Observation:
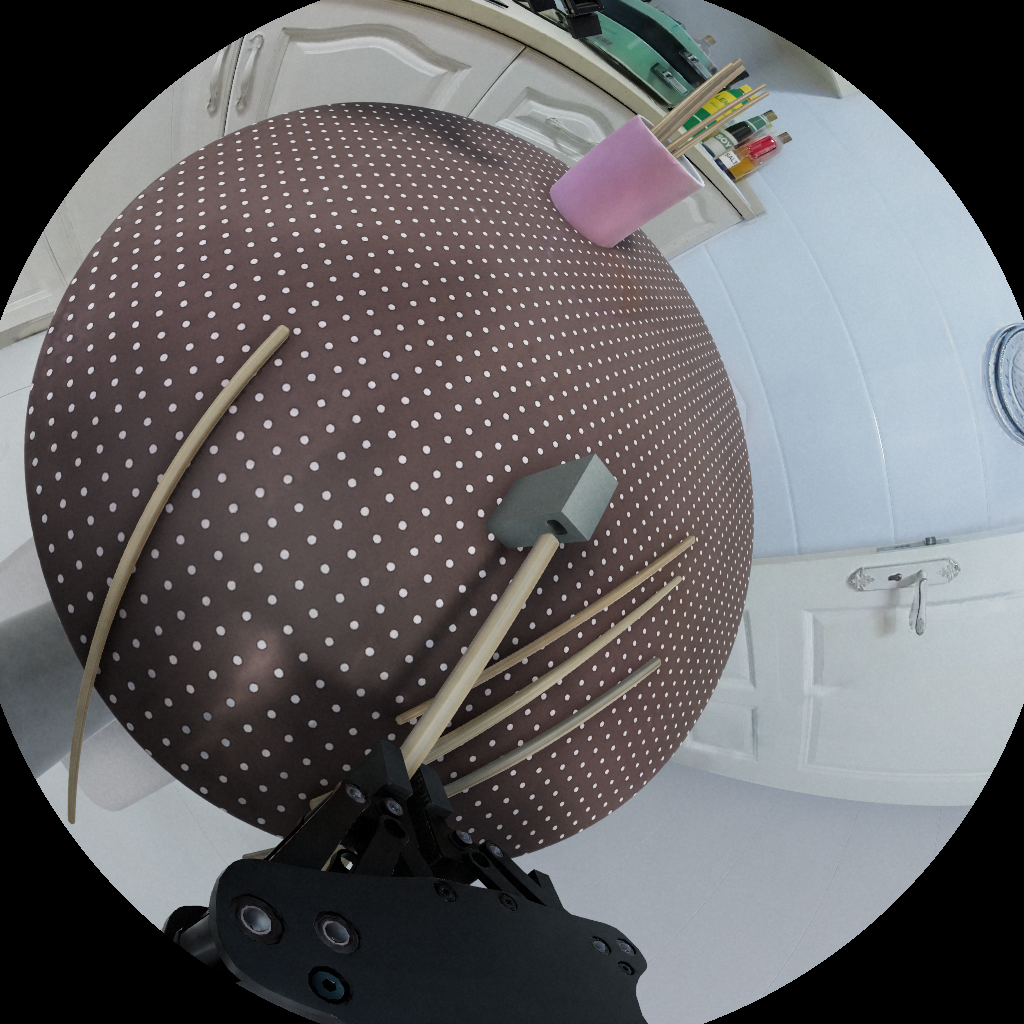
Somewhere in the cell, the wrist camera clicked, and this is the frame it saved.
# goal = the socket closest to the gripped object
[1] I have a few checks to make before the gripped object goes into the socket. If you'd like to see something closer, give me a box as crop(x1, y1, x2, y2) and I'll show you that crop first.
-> crop(480, 510, 620, 650)
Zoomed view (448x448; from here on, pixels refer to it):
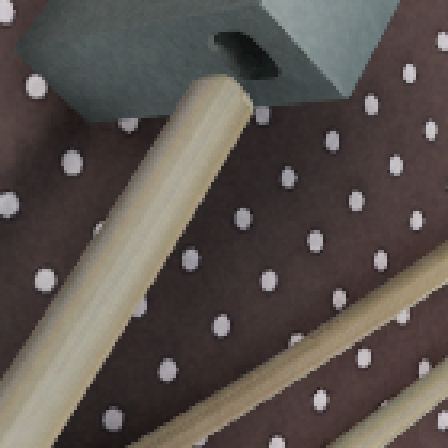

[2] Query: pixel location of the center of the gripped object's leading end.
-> x=227, y=88

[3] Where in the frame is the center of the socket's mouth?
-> x=242, y=56

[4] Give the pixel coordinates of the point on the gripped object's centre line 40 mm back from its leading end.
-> x=45, y=382

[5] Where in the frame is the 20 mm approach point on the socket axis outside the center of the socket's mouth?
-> x=159, y=193

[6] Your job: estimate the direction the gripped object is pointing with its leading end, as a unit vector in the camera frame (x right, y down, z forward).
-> [0.49, -0.67, 0.56]

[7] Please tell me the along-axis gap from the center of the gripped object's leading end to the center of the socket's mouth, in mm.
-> 6.3 mm

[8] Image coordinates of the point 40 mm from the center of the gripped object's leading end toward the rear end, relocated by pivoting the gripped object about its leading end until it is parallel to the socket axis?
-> x=41, y=393

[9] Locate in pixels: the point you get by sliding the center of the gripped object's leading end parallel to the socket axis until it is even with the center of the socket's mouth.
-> x=252, y=46

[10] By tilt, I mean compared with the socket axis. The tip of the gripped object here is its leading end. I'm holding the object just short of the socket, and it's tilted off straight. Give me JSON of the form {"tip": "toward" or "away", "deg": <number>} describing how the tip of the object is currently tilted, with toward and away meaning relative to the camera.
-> {"tip": "away", "deg": 6.7}

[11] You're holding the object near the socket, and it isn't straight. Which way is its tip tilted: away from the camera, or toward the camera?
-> away

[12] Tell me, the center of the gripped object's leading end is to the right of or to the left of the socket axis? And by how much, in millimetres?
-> Right, 0.5 mm

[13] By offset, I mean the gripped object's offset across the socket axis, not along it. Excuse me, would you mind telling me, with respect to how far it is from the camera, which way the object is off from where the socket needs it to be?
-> Too near the camera

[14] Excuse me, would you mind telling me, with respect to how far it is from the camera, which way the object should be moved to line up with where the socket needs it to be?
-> Farther from the camera

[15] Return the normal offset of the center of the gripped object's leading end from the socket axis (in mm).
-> 3.2 mm

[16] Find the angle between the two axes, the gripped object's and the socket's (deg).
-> 6.7°
